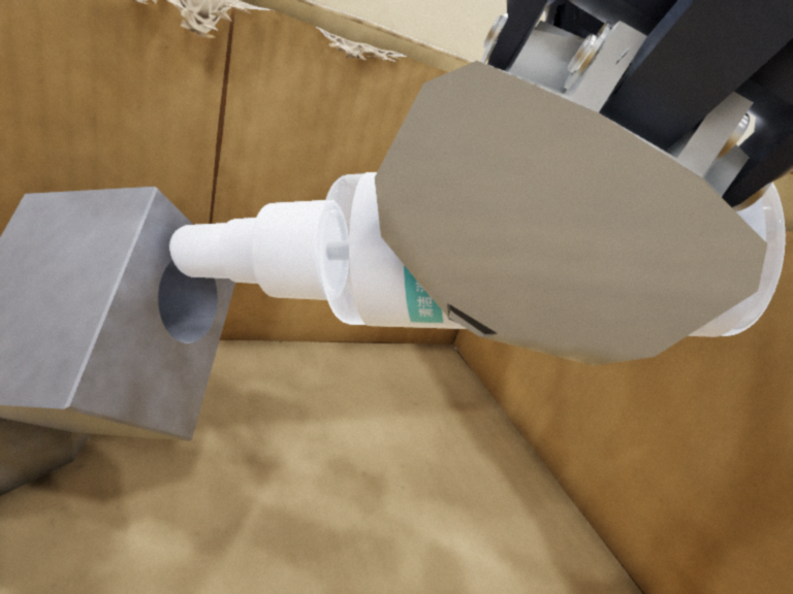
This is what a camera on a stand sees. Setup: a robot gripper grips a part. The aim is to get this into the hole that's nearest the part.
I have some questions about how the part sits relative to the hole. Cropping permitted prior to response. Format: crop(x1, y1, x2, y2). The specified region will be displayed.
crop(20, 20, 440, 440)
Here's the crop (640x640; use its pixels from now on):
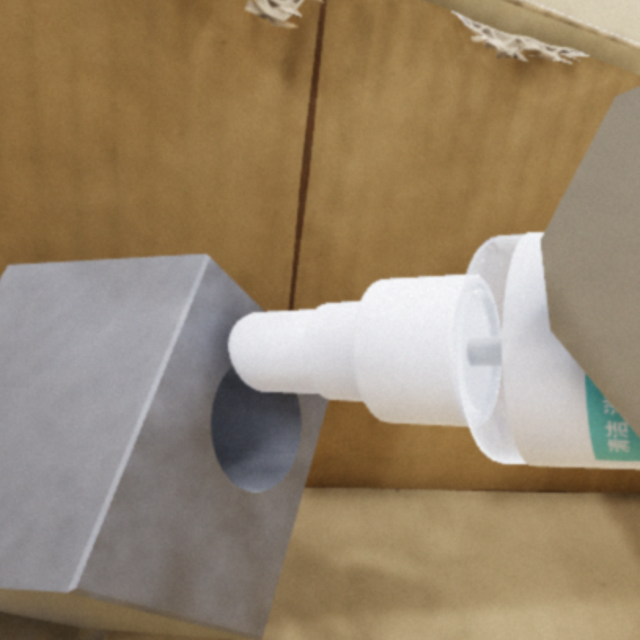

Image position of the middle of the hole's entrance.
[260, 423]

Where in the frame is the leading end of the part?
[254, 352]

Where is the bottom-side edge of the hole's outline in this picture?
[263, 491]

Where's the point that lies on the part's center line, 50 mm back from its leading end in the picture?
[509, 351]

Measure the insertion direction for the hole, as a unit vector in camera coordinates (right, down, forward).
[-0.98, 0.00, 0.20]

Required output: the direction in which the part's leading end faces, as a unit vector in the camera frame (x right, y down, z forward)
[-0.98, -0.02, 0.20]

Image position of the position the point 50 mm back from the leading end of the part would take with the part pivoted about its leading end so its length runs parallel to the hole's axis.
[508, 346]

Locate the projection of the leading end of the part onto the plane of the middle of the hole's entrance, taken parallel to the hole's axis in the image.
[239, 352]

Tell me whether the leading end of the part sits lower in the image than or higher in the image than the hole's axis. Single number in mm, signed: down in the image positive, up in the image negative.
-13.9

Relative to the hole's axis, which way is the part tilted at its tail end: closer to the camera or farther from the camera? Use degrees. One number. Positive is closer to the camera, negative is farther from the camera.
0

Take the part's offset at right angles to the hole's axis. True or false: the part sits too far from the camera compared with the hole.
False

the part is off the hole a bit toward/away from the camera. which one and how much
toward, 5.3 mm
